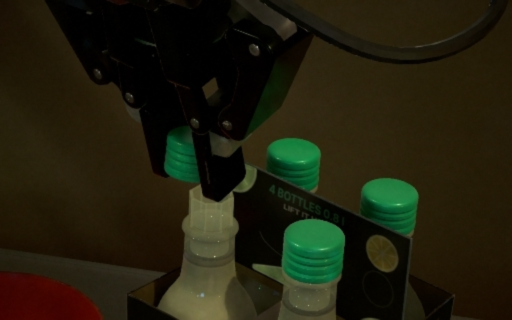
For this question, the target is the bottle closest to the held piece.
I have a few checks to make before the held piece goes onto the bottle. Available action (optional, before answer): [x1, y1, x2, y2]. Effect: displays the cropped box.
[120, 100, 260, 240]
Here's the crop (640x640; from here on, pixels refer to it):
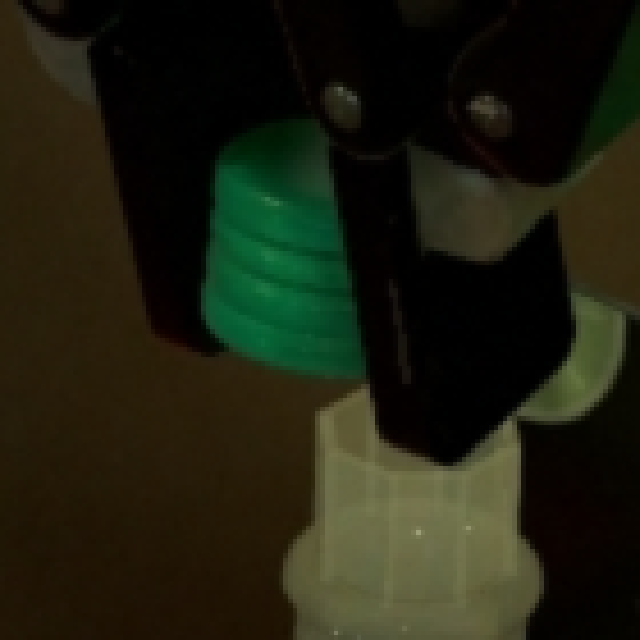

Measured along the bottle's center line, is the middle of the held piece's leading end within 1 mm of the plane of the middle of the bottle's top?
no

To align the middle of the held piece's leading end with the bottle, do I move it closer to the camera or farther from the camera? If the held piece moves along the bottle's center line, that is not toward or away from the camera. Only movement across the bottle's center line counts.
closer

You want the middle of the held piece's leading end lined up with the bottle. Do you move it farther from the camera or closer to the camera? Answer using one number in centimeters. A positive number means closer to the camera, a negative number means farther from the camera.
+0.42

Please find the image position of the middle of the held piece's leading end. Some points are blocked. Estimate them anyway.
(334, 329)

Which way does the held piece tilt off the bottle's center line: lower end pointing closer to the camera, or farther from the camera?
closer

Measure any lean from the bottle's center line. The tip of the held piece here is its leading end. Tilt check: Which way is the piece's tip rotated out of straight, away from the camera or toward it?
The tip is rotated 5° toward the camera.

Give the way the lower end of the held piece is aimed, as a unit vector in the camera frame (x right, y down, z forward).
[-0.11, 0.92, 0.38]

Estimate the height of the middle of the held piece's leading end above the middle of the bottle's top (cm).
0.85 cm

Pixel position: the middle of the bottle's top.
(419, 430)

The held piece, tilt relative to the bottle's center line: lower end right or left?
left

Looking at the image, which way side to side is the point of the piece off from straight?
Left

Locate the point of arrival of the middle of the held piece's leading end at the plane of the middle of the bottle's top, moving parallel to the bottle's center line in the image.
(331, 406)
